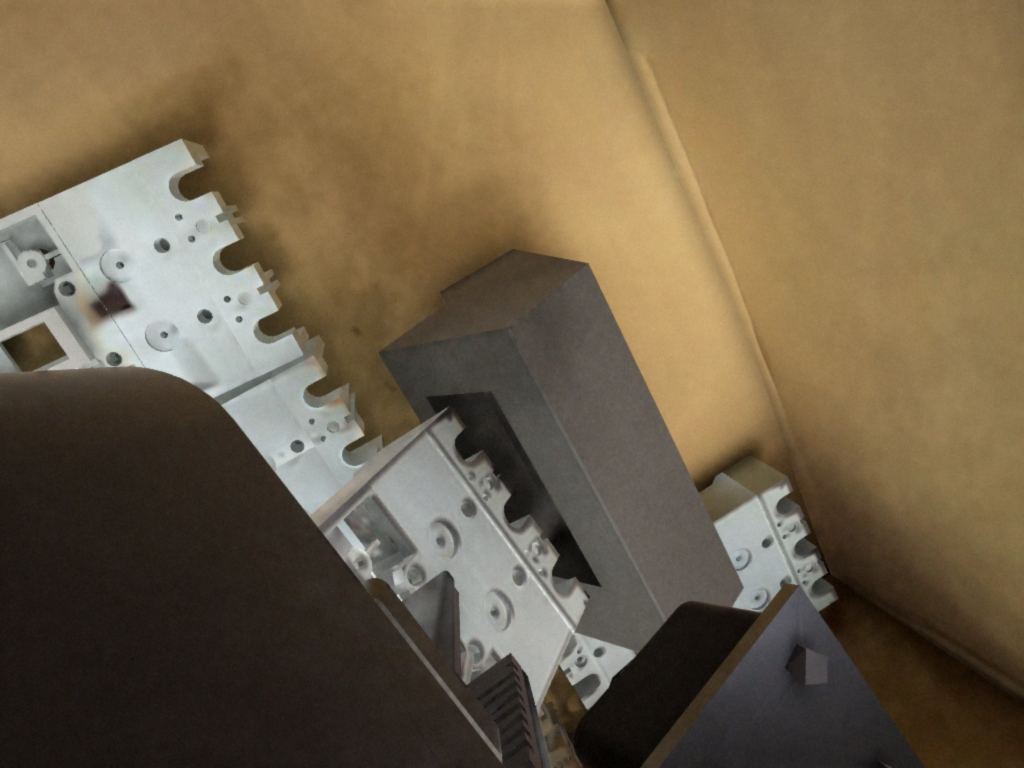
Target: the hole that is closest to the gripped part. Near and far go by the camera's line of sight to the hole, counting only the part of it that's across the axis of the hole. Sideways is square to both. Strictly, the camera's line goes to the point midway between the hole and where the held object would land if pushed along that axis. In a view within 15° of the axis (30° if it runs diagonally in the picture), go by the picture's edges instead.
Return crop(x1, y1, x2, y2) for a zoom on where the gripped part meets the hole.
crop(290, 330, 650, 690)
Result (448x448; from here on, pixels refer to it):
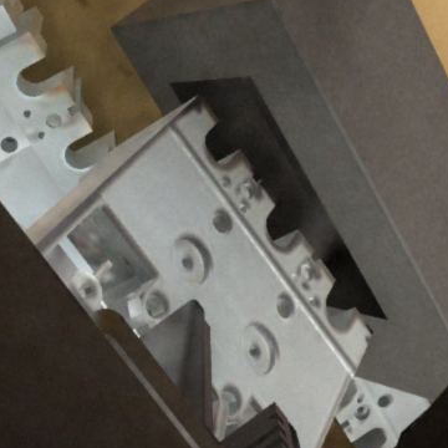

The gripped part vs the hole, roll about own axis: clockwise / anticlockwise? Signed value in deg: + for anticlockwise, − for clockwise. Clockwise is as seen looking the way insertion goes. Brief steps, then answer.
Across its leading end, its midline runs from [155, 121] to [324, 349]
Matched to the hole, that would run from [180, 110] to [298, 355]
So it's rolled about 13° anticlockwise
Answer: 13

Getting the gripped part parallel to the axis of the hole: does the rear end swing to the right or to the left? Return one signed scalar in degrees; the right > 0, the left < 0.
-5

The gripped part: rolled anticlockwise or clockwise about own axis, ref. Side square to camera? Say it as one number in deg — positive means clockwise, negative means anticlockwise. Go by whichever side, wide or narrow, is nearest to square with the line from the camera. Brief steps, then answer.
Across its leading end, its midline runs from [155, 121] to [324, 349]
Square to the camera, that would run from [127, 150] to [359, 327]
So it's rolled about 21° clockwise
Answer: 21

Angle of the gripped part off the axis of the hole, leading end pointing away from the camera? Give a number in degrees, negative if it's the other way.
24

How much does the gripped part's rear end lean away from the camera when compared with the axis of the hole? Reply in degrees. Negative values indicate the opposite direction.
-24
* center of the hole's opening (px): [277, 200]
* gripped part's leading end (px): [241, 237]
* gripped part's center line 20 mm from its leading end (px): [207, 283]
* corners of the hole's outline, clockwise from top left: [168, 82], [250, 76], [388, 320], [299, 299]
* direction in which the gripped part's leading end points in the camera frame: [0.37, -0.39, 0.84]
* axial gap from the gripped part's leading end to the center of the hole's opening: 15.1 mm
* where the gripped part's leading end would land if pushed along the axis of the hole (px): [278, 200]
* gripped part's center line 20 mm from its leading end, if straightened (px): [189, 291]
